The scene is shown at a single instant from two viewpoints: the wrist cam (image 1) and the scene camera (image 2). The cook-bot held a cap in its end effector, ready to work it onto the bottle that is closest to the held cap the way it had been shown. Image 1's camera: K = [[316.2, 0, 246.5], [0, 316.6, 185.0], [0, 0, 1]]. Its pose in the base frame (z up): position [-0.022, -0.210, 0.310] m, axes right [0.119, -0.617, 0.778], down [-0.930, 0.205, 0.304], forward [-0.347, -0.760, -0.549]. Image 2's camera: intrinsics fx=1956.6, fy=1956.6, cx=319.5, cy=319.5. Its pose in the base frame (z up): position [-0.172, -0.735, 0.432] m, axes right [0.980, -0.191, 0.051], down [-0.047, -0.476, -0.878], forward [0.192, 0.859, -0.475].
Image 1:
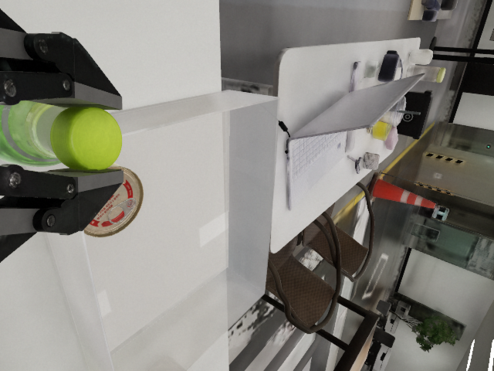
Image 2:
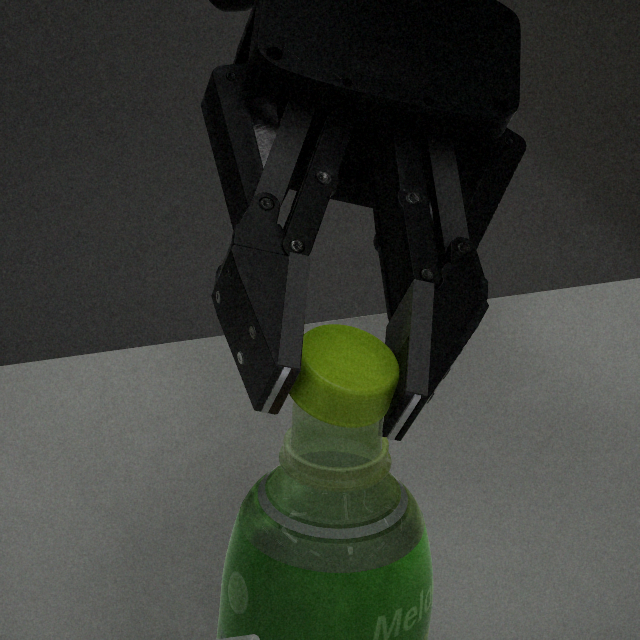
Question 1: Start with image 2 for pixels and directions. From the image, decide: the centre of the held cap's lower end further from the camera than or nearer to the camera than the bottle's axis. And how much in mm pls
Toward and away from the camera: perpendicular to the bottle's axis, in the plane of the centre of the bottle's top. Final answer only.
0.0 mm
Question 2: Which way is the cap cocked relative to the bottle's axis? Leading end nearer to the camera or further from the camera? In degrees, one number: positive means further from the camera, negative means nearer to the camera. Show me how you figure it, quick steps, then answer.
Leading end at (337, 389)
10 mm back along its center line: (347, 363)
If it were straight, that would be at (339, 358)
The difference has a component of 3.0 px nearer to the camera
At about 1.8 px/mm, that's 3.0 / 1.8 = 1.7 mm
Its back end leans asin(1.7 / 10) = 10° that way, so its leading end points further from the camera
Answer: +10
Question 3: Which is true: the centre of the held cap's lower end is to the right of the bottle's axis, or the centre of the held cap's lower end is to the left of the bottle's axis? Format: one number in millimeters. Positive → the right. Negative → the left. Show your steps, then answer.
Leading end at (337, 389), bottle at (338, 410)
Gap along the axis ≈ 6.5 mm
Pushed straight on, it lands at (336, 410)
Its miss has a component of 1.9 px to the left
Scale that way ≈ 3.6 px/mm
Offset = 1.9 / 3.6 = 0.5 mm
Answer: -0.5
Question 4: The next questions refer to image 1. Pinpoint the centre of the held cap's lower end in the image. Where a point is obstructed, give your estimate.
(81, 138)
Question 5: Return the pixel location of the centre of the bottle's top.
(74, 134)
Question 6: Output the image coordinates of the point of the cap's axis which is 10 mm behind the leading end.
(95, 139)
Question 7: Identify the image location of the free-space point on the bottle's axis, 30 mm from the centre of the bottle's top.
(107, 149)
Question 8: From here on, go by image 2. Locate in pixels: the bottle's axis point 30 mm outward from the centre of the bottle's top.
(344, 315)
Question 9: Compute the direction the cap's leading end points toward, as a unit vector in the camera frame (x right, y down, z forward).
[-0.26, 0.75, 0.61]
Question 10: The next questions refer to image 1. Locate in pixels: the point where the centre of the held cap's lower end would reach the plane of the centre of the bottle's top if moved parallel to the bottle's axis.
(74, 136)
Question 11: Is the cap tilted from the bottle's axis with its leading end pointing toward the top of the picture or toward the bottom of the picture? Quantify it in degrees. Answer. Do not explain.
15 degrees down
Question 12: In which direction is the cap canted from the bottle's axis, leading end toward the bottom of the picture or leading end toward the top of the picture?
Down
